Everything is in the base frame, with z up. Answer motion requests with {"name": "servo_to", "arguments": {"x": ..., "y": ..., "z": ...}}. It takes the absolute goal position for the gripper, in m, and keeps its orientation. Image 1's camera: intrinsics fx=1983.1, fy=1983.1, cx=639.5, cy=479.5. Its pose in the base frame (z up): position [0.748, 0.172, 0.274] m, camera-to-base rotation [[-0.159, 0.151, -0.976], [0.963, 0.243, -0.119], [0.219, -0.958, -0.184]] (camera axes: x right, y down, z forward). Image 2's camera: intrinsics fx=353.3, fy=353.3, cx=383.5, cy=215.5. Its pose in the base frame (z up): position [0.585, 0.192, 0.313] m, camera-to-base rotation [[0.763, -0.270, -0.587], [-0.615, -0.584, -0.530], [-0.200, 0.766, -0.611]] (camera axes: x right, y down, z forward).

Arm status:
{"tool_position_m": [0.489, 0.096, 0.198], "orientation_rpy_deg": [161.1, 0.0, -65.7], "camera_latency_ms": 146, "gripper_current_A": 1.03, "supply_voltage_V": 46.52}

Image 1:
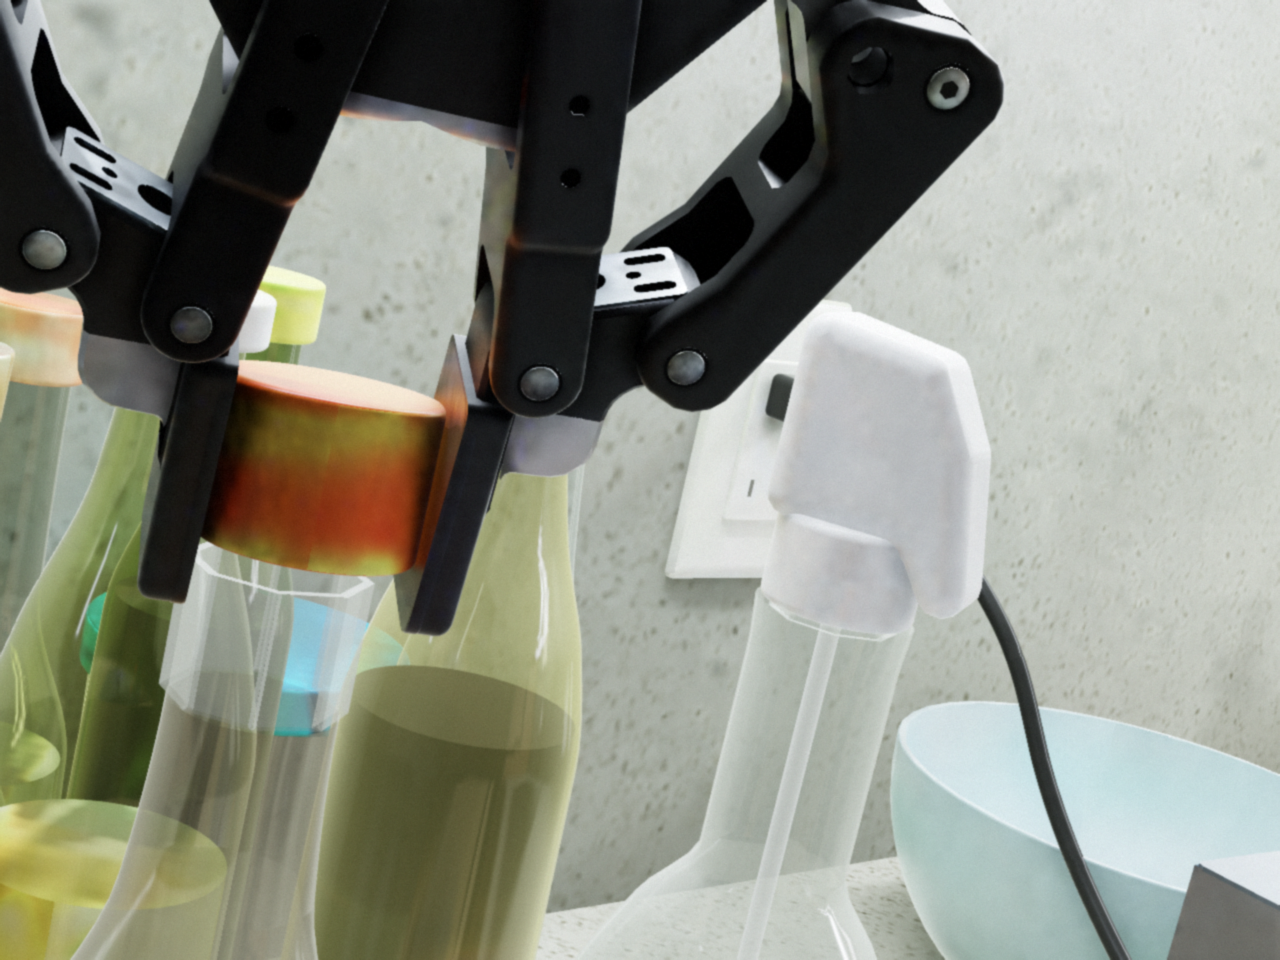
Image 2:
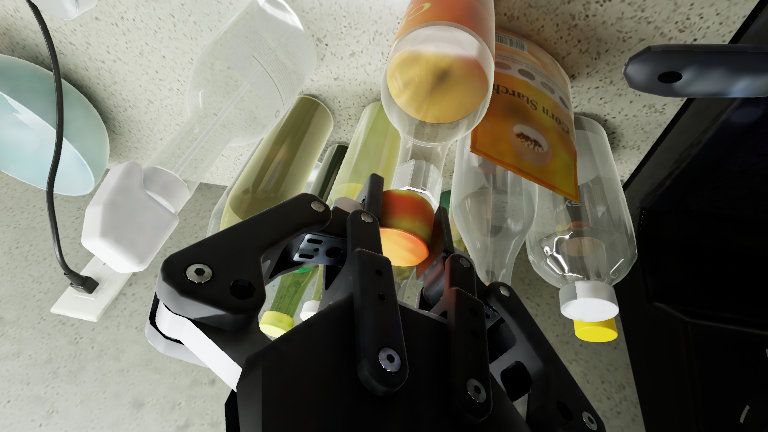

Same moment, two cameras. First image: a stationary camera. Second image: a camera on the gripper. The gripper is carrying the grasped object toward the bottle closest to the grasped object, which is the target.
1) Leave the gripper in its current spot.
{"name": "servo_to", "arguments": {"x": 0.489, "y": 0.096, "z": 0.198}}
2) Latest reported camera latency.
146 ms
